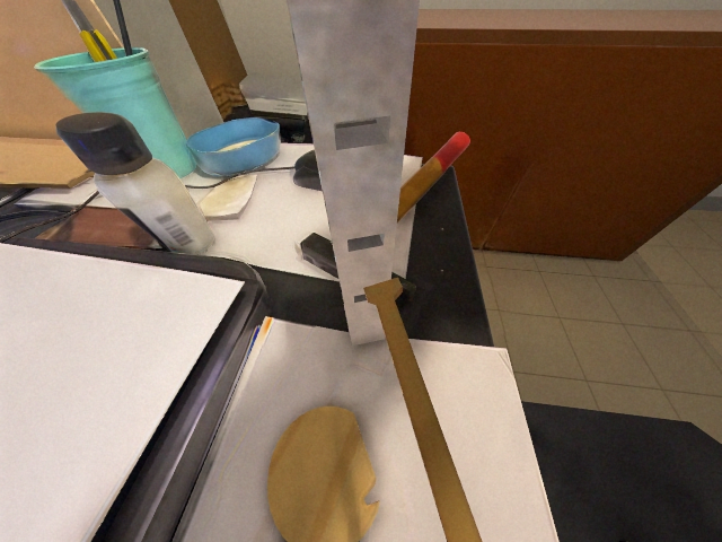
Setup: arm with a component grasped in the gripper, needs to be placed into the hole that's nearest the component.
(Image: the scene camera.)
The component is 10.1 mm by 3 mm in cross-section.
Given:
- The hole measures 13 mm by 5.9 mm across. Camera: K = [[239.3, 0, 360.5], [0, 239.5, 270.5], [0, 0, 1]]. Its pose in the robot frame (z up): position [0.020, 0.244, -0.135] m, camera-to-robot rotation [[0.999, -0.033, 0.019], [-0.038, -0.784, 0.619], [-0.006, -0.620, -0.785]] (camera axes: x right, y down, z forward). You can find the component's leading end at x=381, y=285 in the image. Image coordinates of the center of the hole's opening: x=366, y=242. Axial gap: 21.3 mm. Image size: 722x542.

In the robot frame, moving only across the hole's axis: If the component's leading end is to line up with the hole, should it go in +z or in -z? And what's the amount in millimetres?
4 mm -z

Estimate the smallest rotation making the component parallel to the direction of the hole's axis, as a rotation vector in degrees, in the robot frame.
[0, 0, -1]

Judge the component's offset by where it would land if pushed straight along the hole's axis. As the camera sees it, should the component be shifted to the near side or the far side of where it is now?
the far side

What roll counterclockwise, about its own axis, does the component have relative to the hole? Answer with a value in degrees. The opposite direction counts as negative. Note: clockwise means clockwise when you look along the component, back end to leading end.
8.9

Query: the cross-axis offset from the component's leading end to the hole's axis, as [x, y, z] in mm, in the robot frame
[0.5, 0.1, -4.4]
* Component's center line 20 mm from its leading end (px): x=405, y=355
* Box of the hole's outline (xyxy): [346, 233, 384, 251]
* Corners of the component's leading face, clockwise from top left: x=362, y=287, x=398, y=276, x=398, y=282, x=364, y=293
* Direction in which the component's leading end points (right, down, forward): [-0.22, -0.77, 0.60]
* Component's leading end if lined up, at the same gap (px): x=381, y=293
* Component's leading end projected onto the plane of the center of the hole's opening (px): x=364, y=233
